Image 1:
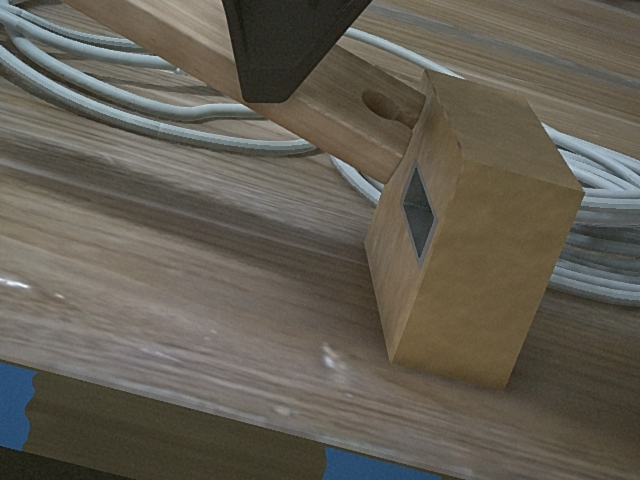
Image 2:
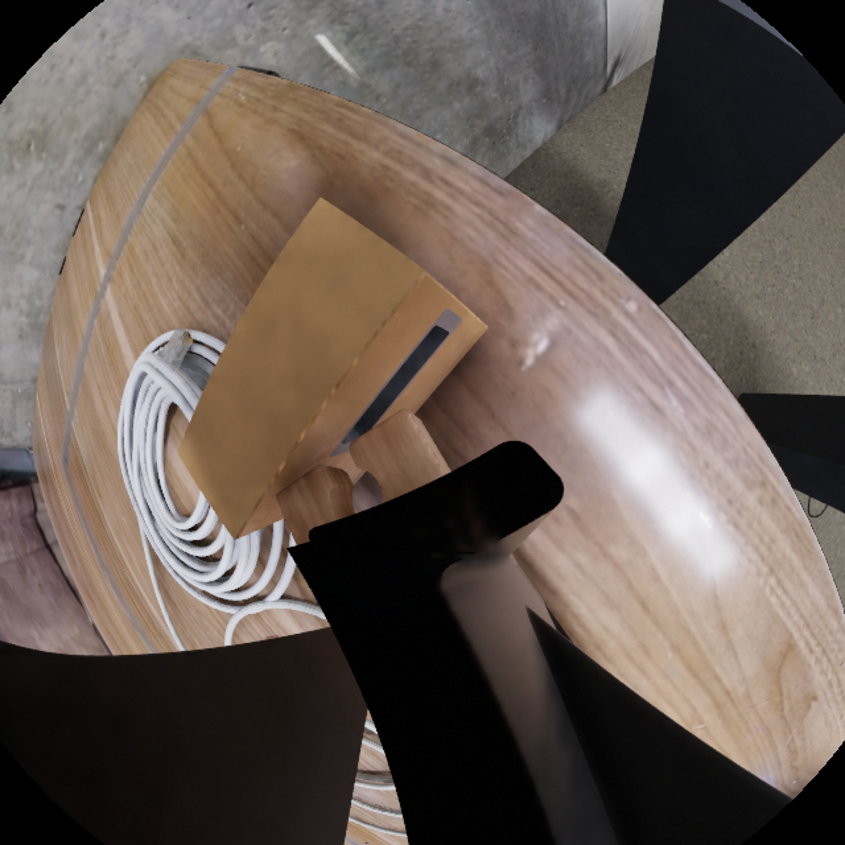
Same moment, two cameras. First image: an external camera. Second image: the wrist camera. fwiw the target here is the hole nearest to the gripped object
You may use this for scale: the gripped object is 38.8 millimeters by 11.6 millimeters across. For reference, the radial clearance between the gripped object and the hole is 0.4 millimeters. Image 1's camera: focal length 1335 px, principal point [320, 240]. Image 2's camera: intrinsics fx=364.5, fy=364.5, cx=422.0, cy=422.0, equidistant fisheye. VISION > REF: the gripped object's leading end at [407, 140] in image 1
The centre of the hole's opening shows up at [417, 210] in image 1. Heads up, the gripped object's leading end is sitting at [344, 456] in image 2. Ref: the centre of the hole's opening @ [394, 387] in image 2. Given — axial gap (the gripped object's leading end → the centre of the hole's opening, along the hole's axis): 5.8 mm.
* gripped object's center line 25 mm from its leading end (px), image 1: [332, 96]
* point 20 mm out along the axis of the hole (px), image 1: [350, 192]
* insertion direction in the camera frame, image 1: [0.95, 0.25, 0.17]
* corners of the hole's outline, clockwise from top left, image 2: [435, 324], [450, 332], [363, 438], [340, 444]
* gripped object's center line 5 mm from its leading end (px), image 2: [353, 474]
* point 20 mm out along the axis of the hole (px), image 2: [449, 441]
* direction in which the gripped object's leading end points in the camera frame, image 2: [-0.48, -0.81, 0.32]
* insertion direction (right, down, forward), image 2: [-0.70, -0.69, 0.20]
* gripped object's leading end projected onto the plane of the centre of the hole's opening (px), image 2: [329, 439]
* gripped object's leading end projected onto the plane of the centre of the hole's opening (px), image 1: [426, 145]
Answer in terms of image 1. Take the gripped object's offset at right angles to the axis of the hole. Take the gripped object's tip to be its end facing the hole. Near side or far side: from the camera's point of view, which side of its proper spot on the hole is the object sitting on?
Far side
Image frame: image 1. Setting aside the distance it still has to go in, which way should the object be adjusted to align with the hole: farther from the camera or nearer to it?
Nearer
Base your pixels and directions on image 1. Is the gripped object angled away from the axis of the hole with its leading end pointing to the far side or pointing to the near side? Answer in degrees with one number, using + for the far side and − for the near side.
-6.8
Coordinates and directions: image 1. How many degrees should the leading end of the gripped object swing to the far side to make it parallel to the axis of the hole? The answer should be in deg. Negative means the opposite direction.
6.8
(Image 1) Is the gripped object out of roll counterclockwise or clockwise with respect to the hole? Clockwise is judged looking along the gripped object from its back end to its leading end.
clockwise
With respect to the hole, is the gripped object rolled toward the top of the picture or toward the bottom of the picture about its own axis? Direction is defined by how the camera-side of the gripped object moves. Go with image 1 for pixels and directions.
down
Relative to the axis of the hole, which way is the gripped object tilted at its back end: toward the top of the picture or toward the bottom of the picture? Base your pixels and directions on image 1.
up
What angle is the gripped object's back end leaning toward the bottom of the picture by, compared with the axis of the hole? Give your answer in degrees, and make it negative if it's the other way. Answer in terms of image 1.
-14.4
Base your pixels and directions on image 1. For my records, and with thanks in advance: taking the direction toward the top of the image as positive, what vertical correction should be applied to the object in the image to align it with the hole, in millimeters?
-18.6 mm
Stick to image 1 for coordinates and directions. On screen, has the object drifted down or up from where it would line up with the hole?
Up
